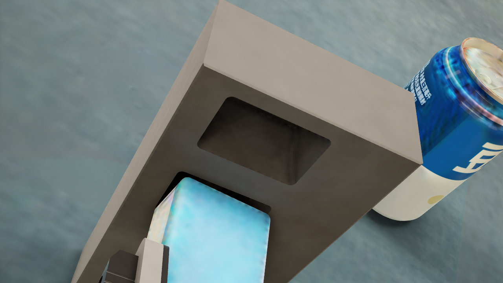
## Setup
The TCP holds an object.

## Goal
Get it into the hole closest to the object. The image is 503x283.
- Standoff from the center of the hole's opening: 0.9 mm

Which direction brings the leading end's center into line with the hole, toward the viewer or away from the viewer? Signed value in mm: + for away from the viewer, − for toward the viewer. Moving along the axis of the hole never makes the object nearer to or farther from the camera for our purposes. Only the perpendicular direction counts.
0.2

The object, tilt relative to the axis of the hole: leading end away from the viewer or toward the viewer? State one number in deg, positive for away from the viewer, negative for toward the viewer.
-1.6

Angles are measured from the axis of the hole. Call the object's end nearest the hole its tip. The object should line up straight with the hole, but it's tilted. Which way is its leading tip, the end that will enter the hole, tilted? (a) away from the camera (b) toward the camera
b
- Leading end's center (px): (212, 210)
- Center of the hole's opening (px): (212, 208)
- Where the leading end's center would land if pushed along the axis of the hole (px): (213, 208)
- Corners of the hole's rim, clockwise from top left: (179, 169), (273, 207), (241, 242), (153, 209)

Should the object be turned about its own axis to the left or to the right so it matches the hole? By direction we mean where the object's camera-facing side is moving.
Left

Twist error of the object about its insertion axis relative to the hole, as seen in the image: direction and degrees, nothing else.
clockwise 5.4°
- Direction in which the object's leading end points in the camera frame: [0.11, -0.73, 0.68]

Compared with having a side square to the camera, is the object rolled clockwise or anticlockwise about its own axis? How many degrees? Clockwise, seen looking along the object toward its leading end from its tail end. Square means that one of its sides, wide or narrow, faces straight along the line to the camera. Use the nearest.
Clockwise, 22.7°
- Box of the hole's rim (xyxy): [153, 169, 273, 242]
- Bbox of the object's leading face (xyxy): [154, 172, 272, 243]
